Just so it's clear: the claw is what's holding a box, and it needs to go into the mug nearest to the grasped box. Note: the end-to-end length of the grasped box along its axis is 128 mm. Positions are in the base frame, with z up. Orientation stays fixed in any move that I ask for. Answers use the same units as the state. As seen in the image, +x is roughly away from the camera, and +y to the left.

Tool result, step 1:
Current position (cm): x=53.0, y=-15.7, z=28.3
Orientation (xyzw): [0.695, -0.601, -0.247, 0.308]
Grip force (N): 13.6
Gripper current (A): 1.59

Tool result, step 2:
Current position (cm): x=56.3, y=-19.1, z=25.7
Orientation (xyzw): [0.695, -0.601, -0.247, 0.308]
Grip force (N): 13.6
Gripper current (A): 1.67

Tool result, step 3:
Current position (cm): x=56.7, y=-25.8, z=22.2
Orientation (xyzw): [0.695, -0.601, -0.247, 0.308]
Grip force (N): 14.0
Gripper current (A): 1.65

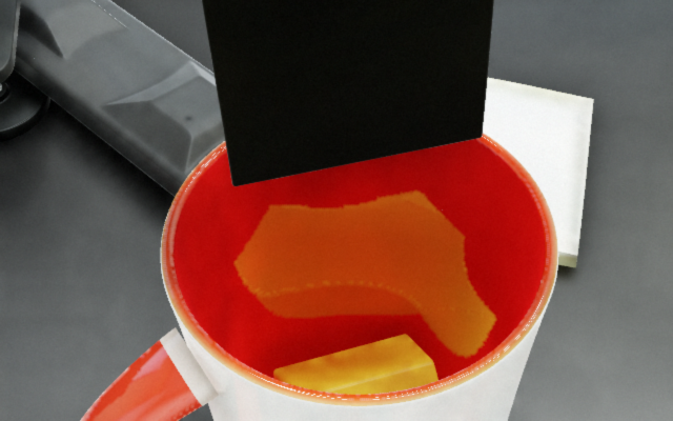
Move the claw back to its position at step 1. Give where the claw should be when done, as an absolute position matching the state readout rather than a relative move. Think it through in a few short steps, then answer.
Now at x=56.7, y=-25.8, z=22.2
Move by x=-3.7, y=10.1, z=6.1
x: 56.7 - 3.7 = 53.0
y: -25.8 + 10.1 = -15.7
z: 22.2 + 6.1 = 28.3
Answer: x=53.0, y=-15.7, z=28.3

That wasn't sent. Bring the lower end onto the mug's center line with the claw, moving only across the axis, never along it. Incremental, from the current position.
x=-1.2, y=-0.3, z=0.0

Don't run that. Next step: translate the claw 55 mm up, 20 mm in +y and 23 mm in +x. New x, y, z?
x=59.0, y=-23.8, z=27.7

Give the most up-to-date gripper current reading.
1.65 A
